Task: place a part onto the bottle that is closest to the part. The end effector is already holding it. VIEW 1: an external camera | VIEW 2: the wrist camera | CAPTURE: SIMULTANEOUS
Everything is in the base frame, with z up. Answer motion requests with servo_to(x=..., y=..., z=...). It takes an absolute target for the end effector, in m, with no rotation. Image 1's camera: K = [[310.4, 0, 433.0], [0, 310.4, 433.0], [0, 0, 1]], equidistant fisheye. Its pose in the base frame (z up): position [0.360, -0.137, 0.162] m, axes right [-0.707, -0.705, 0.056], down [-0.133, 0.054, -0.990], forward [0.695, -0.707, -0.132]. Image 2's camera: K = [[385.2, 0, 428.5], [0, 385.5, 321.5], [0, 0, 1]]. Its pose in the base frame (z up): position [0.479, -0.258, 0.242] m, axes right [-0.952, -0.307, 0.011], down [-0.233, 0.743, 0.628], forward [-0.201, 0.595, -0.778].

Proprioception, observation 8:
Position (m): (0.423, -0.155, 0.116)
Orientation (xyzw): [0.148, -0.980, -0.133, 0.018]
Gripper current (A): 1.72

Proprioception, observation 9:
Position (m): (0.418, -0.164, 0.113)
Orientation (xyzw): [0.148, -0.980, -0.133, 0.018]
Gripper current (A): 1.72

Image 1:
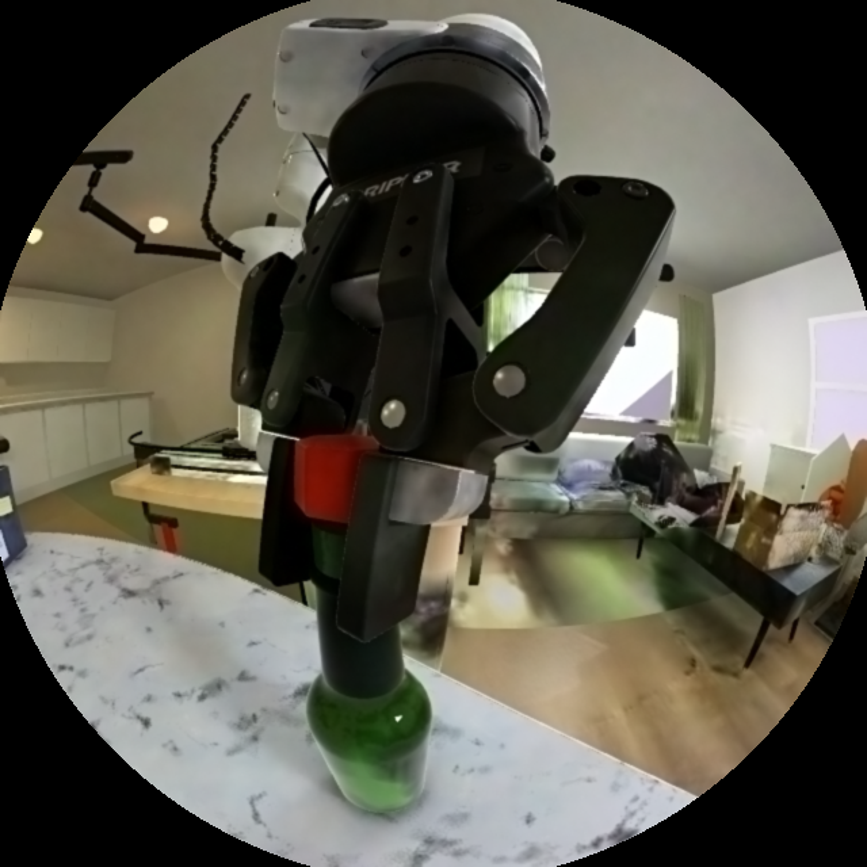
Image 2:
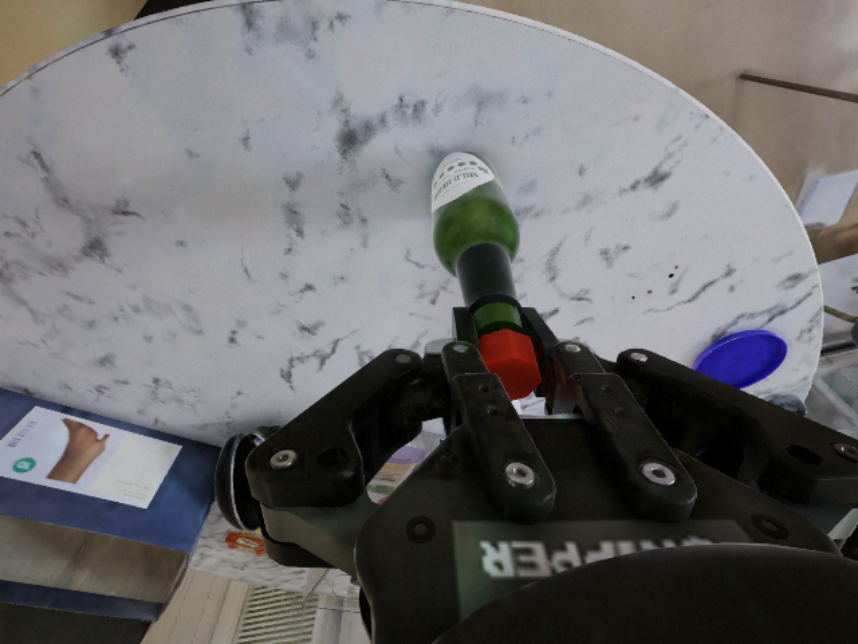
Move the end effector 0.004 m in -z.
servo_to(x=0.418, y=-0.164, z=0.109)
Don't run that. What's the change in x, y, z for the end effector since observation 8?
(-0.005, -0.009, -0.003)
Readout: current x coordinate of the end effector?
0.418 m
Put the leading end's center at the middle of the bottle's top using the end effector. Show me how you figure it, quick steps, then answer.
Now at (0.418, -0.164, 0.113)
Move by (0.001, -0.002, -0.005)
x: 0.418 + 0.001 = 0.419
y: -0.164 - 0.002 = -0.166
z: 0.113 - 0.005 = 0.108
=> servo_to(x=0.419, y=-0.166, z=0.108)
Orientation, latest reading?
[0.148, -0.980, -0.133, 0.018]
